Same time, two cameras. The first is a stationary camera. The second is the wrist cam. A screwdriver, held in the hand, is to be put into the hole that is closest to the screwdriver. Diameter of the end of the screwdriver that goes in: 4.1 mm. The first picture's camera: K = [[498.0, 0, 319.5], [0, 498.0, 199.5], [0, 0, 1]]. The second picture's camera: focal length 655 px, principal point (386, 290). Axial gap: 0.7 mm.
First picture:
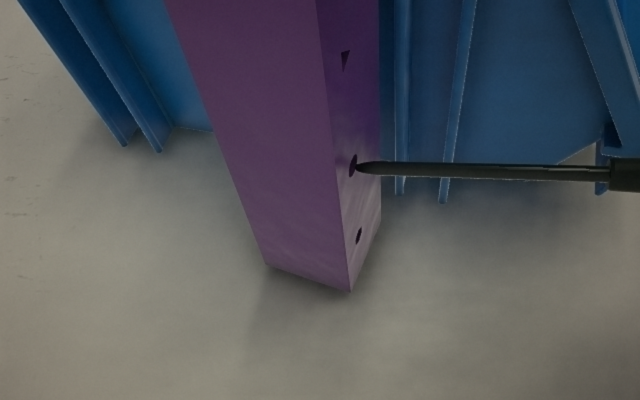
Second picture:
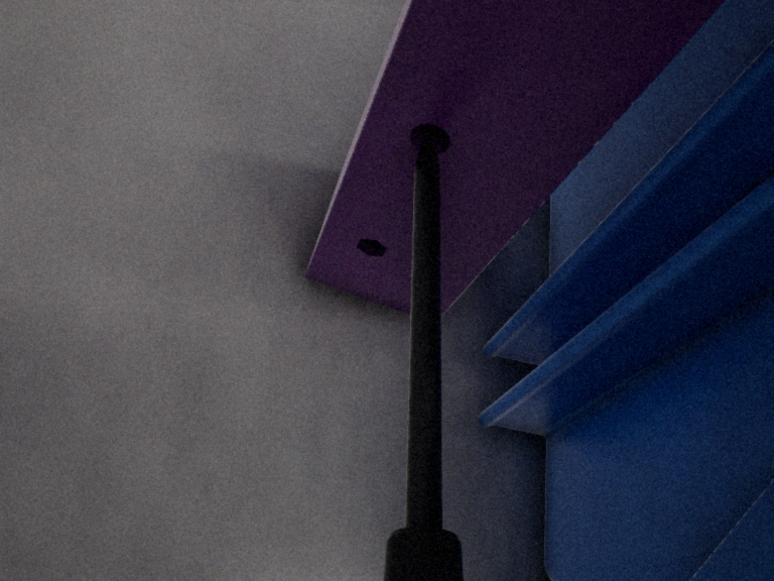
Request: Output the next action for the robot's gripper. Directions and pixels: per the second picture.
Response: Swing the screwdriver's rear end 10 degrees left and 7 degrees away from the camera, pivoting on its leading end. Then push it straight in.
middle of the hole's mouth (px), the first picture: (353, 165)
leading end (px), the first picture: (355, 167)
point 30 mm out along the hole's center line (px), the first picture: (456, 191)
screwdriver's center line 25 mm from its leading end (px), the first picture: (443, 169)
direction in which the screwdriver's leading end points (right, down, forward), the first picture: [-0.93, -0.05, 0.35]
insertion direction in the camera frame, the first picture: [-0.91, -0.26, 0.31]
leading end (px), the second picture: (427, 143)
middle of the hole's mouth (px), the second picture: (430, 139)
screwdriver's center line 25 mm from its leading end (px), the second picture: (426, 258)
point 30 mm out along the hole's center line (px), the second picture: (389, 289)
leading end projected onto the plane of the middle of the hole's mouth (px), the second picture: (428, 140)
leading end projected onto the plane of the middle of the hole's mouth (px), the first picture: (352, 167)
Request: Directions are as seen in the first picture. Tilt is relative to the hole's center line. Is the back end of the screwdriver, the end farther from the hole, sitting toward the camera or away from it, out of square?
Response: Toward the camera
